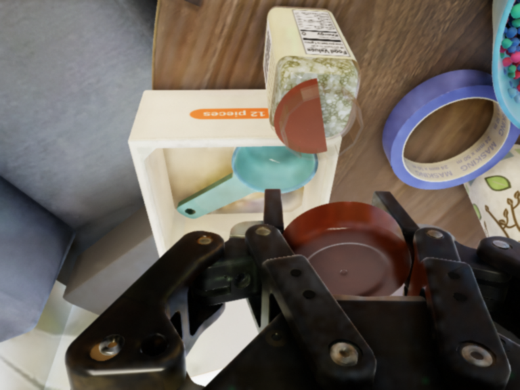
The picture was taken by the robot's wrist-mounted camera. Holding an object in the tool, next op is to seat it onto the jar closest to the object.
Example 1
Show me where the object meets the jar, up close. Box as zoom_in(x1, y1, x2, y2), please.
zoom_in(160, 60, 430, 330)
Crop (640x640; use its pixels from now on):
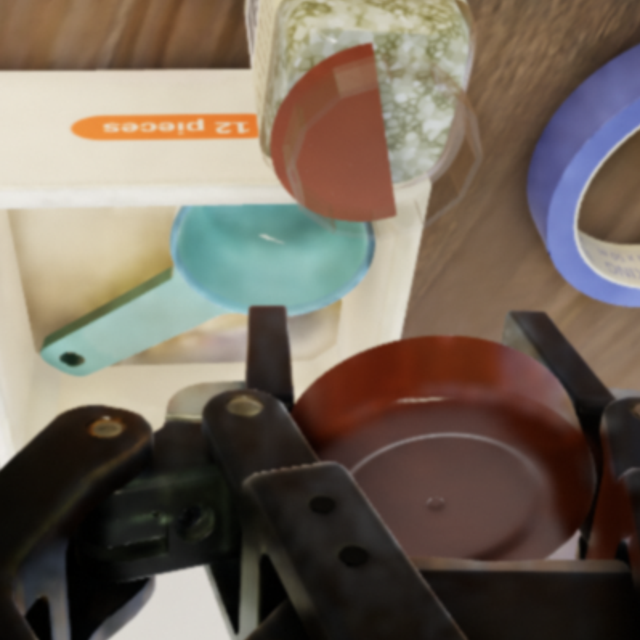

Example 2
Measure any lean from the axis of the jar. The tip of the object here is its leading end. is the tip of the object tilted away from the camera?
yes

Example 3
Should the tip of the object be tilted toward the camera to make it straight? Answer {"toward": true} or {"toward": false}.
{"toward": true}

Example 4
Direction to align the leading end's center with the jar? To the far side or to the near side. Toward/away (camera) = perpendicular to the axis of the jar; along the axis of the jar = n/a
Near side

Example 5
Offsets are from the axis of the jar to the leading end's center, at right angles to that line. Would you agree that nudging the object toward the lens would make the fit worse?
No
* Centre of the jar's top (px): [384, 165]
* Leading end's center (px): [424, 446]
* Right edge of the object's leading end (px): [574, 414]
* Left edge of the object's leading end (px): [283, 477]
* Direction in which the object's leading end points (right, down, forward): [0.01, -0.62, 0.79]
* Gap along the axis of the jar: 64.8 mm
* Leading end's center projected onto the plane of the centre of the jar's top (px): [359, 191]
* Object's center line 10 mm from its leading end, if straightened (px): [438, 502]
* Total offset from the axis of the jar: 7.5 mm
